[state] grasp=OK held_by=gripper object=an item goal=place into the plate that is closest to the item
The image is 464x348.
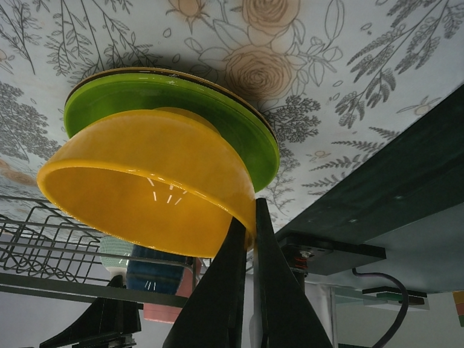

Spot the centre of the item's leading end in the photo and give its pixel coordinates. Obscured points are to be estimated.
(183,136)
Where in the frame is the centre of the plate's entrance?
(174,158)
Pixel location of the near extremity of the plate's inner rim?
(190,91)
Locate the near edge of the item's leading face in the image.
(190,109)
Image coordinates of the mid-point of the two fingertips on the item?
(251,214)
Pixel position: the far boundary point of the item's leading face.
(177,157)
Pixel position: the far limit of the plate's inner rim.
(165,194)
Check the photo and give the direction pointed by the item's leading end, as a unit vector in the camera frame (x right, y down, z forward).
[0.19, -0.84, 0.51]
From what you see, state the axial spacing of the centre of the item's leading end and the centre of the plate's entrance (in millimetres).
2.2
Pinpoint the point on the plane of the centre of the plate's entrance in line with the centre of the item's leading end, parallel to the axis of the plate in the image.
(183,133)
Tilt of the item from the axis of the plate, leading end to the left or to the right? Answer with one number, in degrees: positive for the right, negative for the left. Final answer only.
+4.9
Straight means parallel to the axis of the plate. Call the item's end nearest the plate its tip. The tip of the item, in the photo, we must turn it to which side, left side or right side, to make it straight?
left
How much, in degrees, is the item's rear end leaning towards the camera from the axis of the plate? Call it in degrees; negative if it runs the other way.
+0.6
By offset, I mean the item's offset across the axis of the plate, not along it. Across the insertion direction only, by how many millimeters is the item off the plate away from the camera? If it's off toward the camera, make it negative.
-33.4 mm
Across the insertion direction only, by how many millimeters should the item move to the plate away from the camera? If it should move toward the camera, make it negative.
+33.4 mm
